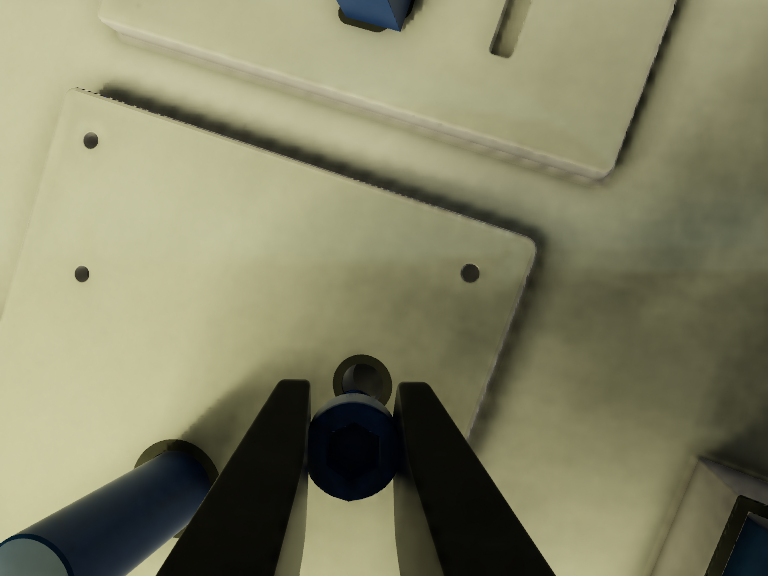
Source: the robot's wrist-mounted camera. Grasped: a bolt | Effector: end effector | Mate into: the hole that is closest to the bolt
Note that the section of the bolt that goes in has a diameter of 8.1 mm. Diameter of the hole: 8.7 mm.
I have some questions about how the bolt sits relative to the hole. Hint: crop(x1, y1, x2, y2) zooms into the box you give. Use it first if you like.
crop(240, 300, 470, 530)
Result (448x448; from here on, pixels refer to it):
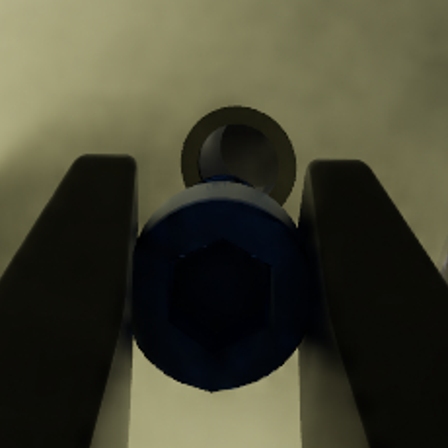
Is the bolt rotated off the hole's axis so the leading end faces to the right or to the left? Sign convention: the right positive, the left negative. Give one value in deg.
-14
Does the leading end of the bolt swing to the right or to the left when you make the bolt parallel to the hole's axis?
right
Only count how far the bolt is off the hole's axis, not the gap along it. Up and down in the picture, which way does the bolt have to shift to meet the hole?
Up
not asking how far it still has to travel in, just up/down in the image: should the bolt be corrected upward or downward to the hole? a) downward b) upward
b
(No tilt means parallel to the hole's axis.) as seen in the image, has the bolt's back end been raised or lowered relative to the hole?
it's been raised.
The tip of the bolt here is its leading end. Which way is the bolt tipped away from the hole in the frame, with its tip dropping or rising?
dropping
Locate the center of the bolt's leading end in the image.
[222, 218]
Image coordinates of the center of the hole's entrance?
[237, 165]
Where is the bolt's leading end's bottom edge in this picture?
[222, 263]
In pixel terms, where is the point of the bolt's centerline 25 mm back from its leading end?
[219, 283]
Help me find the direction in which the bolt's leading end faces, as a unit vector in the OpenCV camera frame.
[-0.05, 0.04, 1.00]
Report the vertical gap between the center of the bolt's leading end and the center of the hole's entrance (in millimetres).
16 mm
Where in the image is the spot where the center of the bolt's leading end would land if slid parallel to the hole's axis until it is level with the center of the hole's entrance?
[258, 181]
